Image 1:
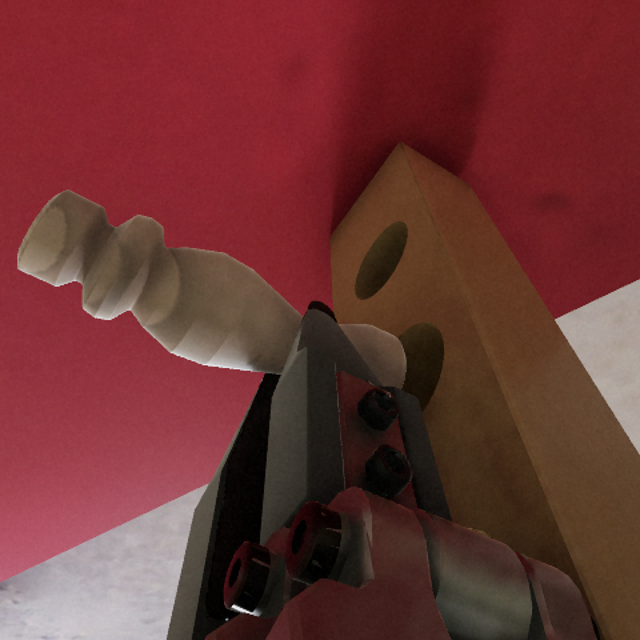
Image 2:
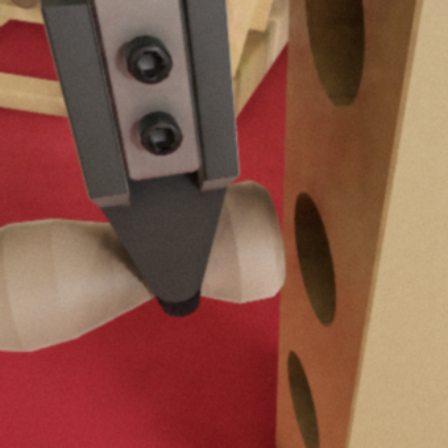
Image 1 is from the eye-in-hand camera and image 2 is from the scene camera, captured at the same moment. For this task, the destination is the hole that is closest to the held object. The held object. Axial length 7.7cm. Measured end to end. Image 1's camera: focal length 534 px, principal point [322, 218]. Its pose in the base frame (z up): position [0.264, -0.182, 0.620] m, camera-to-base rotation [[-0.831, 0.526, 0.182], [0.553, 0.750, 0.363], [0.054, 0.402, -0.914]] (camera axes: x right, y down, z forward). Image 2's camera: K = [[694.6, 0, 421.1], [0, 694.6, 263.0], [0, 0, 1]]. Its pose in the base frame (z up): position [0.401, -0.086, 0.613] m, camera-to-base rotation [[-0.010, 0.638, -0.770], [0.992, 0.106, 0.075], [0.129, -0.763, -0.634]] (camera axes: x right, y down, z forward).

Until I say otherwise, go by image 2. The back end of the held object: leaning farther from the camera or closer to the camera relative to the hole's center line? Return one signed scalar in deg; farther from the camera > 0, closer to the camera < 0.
1
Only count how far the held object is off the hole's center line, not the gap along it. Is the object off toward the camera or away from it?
toward
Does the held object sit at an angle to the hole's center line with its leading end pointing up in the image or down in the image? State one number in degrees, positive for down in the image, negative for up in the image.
0
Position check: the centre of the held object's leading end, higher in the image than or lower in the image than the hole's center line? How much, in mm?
Higher, 6 mm
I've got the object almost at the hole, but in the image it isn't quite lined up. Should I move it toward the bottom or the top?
bottom
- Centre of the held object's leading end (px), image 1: [378, 387]
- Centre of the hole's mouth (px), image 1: [403, 377]
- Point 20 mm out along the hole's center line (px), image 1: [333, 342]
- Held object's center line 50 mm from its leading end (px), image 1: [172, 283]
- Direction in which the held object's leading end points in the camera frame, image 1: [0.84, 0.49, 0.25]
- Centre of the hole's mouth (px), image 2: [313, 259]
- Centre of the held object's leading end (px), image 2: [273, 236]
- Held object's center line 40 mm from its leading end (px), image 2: [42, 271]
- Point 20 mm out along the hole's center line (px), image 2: [214, 276]
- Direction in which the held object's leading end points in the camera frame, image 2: [0.92, -0.17, 0.36]
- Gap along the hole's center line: 9 mm
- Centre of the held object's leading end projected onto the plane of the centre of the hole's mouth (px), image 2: [315, 230]
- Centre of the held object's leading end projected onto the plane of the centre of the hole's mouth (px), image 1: [409, 402]
